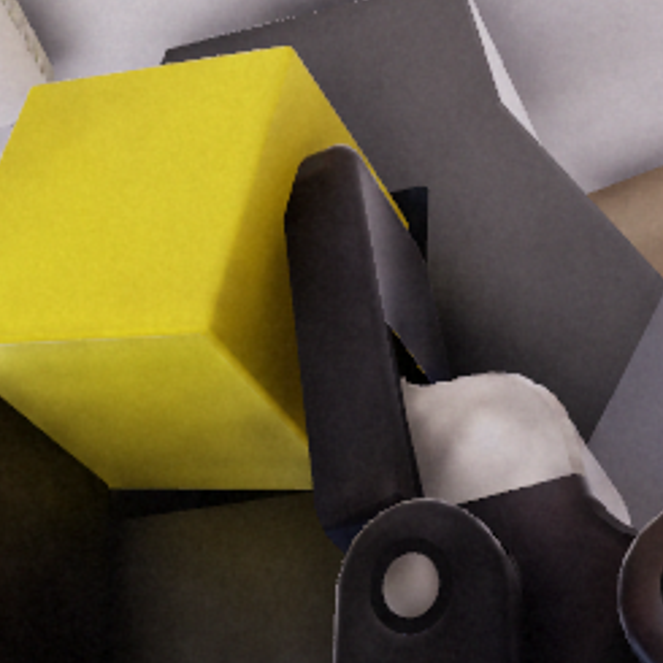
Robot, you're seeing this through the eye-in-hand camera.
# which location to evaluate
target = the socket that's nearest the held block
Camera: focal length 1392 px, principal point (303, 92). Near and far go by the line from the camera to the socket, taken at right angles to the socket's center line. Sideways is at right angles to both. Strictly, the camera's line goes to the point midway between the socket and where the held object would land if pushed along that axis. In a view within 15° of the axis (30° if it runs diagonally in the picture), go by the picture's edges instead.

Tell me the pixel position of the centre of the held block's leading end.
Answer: (253, 354)
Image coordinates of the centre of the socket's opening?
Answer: (273, 346)
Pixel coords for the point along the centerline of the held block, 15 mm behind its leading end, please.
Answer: (184, 276)
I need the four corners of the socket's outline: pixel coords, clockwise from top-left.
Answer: (154, 240), (428, 184), (424, 481), (106, 521)
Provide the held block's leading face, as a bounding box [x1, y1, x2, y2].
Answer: [90, 223, 411, 499]
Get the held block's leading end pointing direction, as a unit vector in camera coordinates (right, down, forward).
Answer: [0.42, 0.62, 0.66]
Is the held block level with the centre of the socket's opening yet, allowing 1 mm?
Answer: yes
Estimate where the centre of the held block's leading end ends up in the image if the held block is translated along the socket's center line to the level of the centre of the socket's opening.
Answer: (257, 359)
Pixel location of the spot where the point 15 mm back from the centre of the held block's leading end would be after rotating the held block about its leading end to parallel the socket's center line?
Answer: (187, 276)
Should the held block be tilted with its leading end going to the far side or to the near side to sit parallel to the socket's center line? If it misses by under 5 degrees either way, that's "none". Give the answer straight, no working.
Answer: none
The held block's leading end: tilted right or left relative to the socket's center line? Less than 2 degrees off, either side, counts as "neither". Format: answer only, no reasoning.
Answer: neither
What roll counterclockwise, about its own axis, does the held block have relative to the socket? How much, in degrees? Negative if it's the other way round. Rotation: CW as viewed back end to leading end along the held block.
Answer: -9.3
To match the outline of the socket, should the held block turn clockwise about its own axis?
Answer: no
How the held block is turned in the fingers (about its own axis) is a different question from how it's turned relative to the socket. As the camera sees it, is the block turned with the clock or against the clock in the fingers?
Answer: with
